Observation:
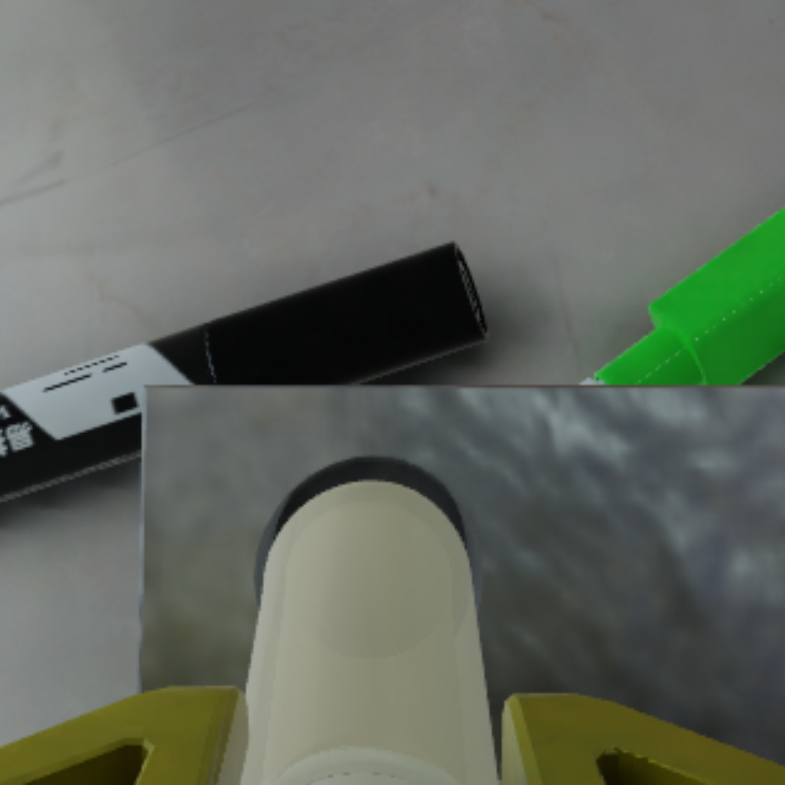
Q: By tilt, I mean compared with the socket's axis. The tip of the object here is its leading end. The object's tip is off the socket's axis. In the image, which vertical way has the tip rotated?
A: Up
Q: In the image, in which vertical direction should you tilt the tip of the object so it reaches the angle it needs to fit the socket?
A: Down
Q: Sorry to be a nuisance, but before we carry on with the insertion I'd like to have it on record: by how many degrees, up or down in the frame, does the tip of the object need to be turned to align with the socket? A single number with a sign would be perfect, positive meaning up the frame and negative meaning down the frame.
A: -16°
